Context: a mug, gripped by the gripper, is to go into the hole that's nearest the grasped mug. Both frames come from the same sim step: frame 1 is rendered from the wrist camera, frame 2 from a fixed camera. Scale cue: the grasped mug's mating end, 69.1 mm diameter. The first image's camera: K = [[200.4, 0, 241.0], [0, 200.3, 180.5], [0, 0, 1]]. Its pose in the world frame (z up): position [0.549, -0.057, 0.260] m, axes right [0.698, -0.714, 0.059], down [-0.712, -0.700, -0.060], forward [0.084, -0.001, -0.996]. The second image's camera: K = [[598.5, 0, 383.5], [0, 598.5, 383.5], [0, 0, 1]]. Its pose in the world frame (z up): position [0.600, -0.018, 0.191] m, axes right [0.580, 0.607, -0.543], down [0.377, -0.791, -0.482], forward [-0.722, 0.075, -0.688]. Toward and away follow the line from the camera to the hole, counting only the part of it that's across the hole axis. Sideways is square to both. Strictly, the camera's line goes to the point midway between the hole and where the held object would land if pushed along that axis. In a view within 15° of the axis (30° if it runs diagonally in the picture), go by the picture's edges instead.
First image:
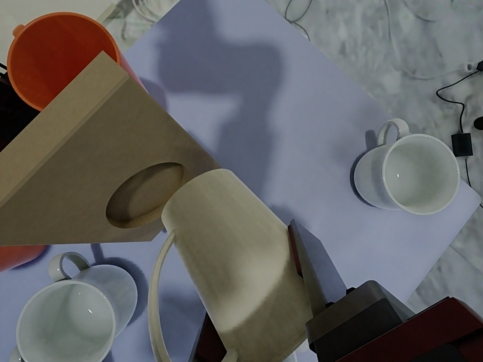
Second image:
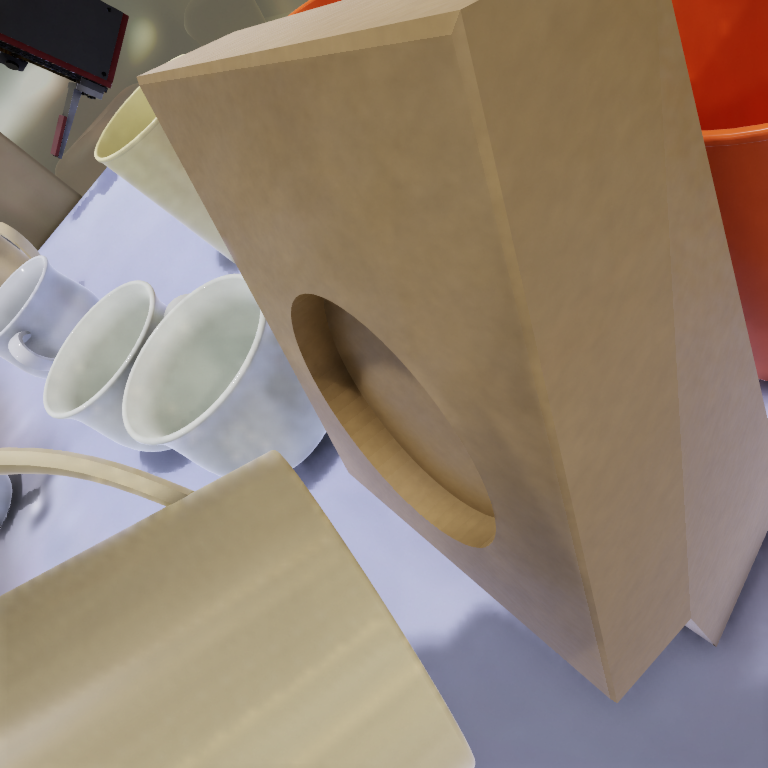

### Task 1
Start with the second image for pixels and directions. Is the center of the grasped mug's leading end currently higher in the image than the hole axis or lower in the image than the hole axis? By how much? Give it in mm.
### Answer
Lower, 25 mm
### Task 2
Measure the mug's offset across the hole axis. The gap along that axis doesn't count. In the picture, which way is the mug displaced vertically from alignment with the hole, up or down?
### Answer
Down
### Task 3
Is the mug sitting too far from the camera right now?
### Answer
No
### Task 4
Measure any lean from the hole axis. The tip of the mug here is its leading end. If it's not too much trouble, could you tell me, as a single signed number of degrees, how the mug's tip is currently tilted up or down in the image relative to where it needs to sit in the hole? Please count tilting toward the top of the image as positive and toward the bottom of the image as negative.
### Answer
-5°
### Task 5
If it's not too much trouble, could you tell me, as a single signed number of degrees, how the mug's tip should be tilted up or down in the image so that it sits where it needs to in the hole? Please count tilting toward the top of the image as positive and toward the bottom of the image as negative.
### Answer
+5°
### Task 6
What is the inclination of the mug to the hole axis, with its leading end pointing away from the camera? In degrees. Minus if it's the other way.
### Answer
-3
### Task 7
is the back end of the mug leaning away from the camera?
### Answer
yes
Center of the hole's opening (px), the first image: (153, 196)
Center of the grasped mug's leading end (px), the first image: (201, 198)
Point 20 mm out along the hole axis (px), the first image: (167, 213)
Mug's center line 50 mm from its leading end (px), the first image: (237, 248)
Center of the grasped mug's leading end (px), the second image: (366, 595)
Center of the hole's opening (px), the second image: (383, 425)
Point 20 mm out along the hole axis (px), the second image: (315, 478)
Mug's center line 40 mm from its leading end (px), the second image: (180, 729)
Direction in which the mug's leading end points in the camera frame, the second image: [0.82, -0.51, 0.26]
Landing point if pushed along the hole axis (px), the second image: (466, 506)
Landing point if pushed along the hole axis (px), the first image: (181, 177)
